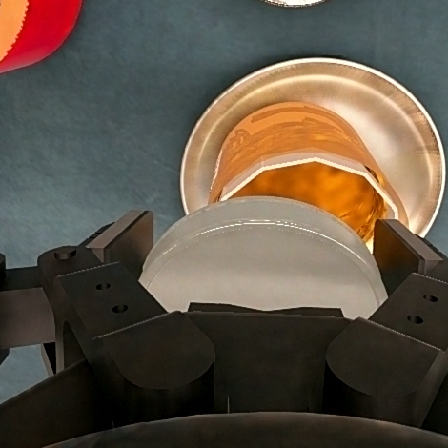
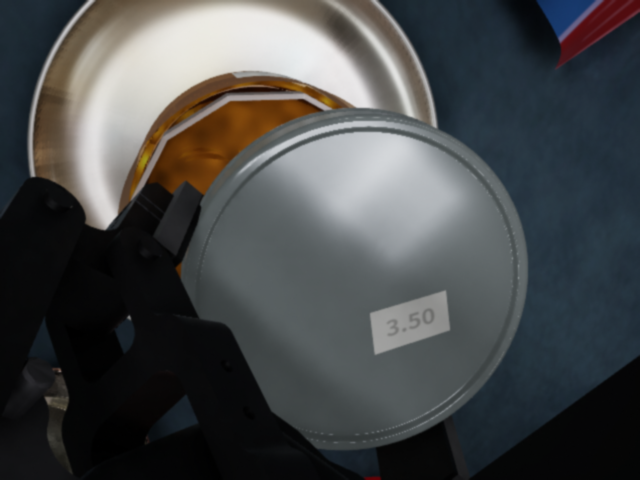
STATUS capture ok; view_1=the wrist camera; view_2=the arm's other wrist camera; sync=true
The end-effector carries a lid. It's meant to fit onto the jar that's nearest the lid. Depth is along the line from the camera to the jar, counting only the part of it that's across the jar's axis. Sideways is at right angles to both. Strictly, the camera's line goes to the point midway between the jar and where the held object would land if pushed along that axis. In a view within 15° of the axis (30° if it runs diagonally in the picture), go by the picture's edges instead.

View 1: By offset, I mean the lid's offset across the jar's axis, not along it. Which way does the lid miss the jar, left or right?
left
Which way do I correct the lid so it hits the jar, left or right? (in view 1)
right
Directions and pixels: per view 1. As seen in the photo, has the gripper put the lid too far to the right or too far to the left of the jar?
It has put it too far to the left.
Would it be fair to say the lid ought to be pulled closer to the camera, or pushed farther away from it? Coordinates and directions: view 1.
pulled
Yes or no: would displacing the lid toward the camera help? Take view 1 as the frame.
Yes
